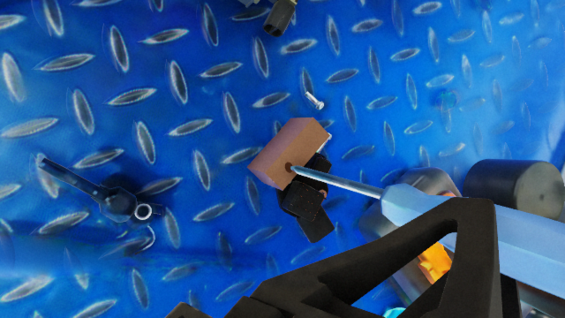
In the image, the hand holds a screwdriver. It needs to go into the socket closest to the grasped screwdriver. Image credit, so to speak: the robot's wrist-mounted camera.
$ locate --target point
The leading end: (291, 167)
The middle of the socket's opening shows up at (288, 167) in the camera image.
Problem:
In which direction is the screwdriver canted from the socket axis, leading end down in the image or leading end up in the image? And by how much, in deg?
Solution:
Up, 2.7°
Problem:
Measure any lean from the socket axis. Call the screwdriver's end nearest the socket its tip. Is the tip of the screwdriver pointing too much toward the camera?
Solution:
Yes
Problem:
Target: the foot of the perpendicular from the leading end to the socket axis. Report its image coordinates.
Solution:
(291, 168)
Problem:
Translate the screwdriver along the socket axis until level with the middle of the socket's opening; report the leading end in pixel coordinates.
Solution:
(288, 167)
